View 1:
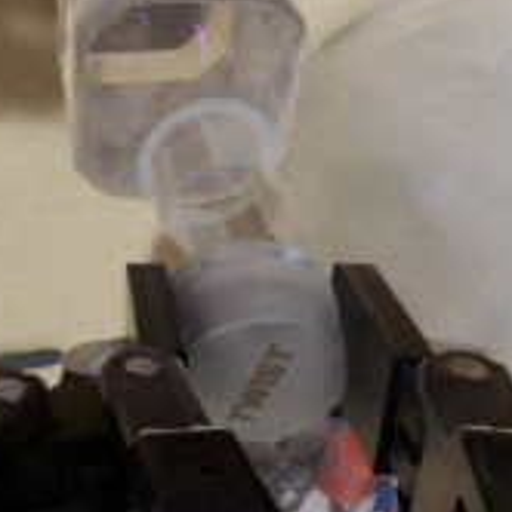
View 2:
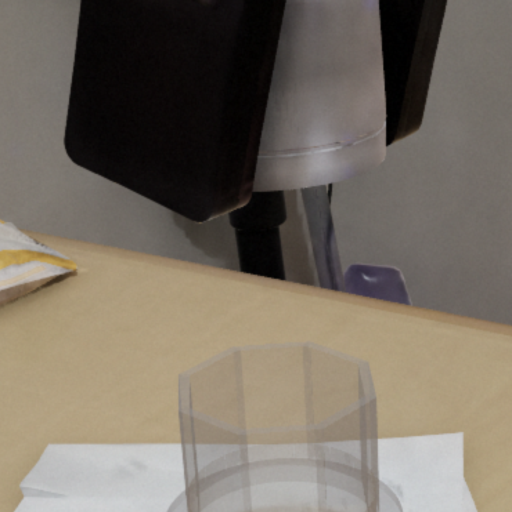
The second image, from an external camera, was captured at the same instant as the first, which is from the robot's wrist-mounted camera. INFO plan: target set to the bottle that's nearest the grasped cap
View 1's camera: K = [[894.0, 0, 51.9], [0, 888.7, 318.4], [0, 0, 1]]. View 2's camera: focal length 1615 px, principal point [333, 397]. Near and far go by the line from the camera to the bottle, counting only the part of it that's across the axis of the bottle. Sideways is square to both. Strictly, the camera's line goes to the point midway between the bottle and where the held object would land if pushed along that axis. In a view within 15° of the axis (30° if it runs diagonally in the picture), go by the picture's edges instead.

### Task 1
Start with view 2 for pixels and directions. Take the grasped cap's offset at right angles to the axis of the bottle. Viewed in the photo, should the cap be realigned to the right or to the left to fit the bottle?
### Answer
Right
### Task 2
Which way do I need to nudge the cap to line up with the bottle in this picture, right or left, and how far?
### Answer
Right, 1 mm
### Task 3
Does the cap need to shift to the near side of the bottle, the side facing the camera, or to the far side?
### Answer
near
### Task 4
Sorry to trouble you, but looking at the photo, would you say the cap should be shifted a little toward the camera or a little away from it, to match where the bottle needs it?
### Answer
toward
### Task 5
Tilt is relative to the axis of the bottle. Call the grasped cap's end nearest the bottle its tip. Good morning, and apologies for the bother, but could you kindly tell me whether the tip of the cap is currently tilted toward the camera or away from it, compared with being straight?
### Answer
Toward
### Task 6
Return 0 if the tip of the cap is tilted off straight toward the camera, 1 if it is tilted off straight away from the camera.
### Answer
0
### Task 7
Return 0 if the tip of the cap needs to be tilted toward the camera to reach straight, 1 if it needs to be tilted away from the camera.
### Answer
1
